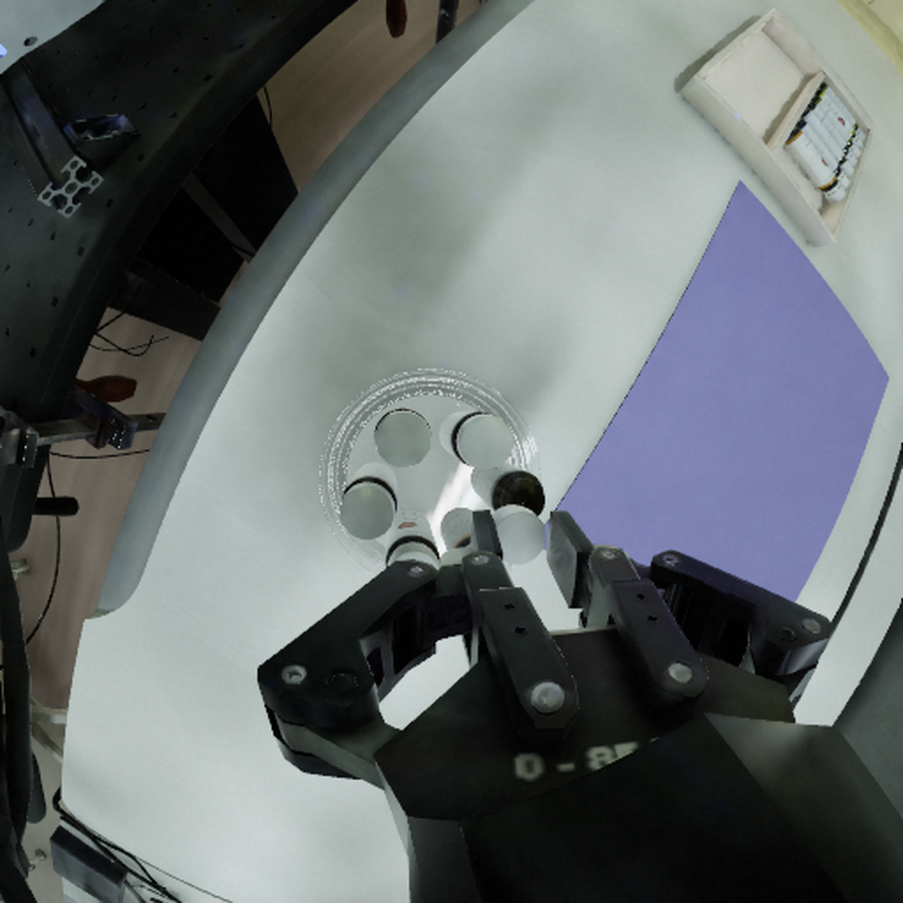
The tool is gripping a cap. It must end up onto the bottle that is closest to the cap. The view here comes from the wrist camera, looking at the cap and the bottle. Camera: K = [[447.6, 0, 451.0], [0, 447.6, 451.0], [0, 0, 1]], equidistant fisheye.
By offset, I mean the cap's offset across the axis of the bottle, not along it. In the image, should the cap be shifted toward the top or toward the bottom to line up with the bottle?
Toward the top
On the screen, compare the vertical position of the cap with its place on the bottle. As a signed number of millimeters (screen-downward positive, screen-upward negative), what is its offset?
+9.6 mm
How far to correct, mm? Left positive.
-7.9 mm
